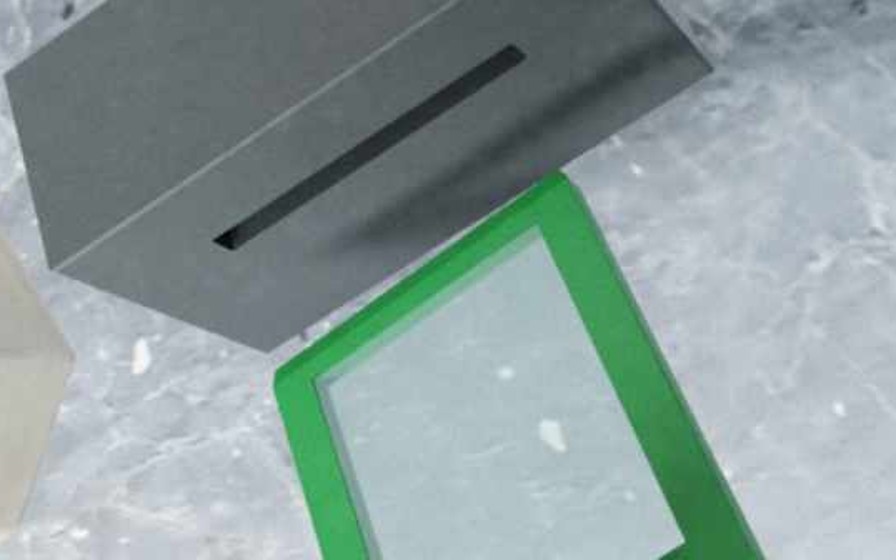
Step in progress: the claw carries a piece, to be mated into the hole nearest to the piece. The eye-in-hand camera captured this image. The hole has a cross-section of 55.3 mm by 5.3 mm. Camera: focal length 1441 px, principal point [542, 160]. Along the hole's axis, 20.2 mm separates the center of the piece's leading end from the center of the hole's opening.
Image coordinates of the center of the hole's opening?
[367, 150]
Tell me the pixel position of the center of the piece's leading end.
[416, 274]
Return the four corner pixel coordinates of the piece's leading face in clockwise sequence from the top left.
[271, 369], [556, 166], [567, 175], [285, 375]
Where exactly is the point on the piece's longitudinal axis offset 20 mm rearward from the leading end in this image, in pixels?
[460, 387]
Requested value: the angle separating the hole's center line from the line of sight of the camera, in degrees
57
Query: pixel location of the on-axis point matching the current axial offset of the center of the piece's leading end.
[410, 261]
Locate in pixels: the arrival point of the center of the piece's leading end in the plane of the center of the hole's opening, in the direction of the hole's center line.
[373, 164]
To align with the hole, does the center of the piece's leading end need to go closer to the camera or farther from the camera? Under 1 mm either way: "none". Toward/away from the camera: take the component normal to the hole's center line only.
closer
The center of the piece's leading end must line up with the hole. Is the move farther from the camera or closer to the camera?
closer
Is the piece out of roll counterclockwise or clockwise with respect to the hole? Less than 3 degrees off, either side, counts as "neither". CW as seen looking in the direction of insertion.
neither
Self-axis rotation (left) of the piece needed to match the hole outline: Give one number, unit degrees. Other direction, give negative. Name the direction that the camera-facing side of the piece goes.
-2
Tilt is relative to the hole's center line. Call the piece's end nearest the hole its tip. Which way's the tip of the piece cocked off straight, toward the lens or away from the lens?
Away
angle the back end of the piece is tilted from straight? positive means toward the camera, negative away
+6°
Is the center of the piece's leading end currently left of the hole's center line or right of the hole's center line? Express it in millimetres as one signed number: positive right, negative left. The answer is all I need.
0.2
